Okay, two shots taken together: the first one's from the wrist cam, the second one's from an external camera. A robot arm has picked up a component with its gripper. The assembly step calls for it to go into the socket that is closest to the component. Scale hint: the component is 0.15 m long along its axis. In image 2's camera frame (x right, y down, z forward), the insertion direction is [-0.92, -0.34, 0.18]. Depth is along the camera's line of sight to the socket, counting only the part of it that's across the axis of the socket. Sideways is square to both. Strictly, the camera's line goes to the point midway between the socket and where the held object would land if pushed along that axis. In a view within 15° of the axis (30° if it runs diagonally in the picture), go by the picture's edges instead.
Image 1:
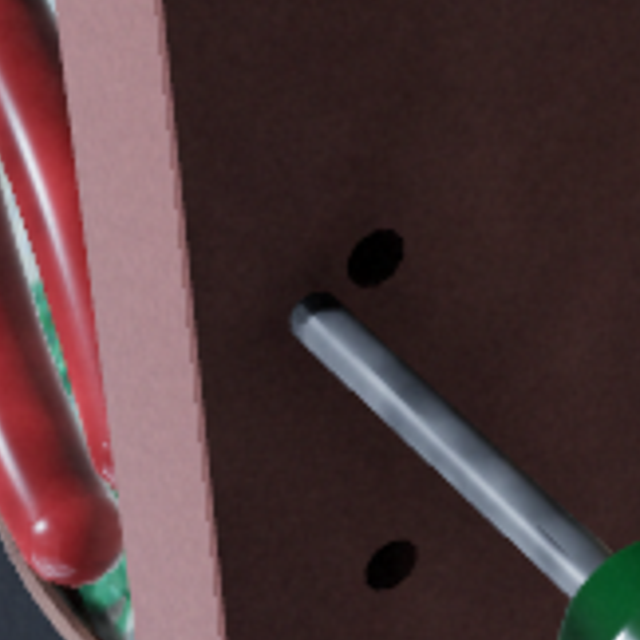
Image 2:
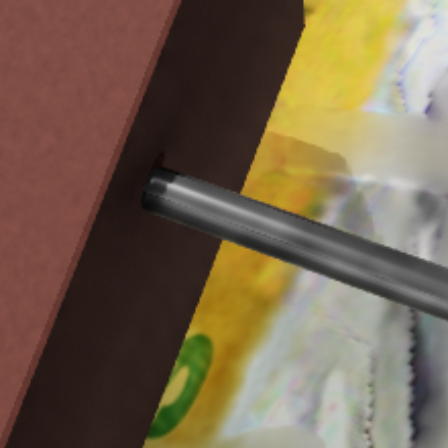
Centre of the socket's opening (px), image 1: x=375, y=258
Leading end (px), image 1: x=311, y=312
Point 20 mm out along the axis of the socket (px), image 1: x=498, y=368
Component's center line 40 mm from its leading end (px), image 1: x=563, y=547
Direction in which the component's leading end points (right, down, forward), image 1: [-0.62, -0.52, 0.59]
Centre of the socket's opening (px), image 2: x=154, y=175
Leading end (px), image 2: x=147, y=186
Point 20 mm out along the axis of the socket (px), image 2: x=317, y=236
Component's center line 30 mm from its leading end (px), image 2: x=416, y=283
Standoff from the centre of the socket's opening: 1.4 mm
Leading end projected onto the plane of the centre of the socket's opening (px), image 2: x=135, y=182
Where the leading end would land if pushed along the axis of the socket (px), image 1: x=303, y=305

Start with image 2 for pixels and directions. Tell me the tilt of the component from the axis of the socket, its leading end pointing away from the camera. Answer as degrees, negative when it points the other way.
0

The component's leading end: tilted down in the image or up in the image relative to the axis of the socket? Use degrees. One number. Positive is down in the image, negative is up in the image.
1

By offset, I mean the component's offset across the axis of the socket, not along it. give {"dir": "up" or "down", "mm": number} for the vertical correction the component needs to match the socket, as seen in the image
{"dir": "up", "mm": 1.4}

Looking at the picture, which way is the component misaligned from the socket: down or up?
Down

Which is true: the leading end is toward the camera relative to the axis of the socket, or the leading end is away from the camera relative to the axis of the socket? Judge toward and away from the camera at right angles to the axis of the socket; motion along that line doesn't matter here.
Toward

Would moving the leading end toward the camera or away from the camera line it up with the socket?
Away
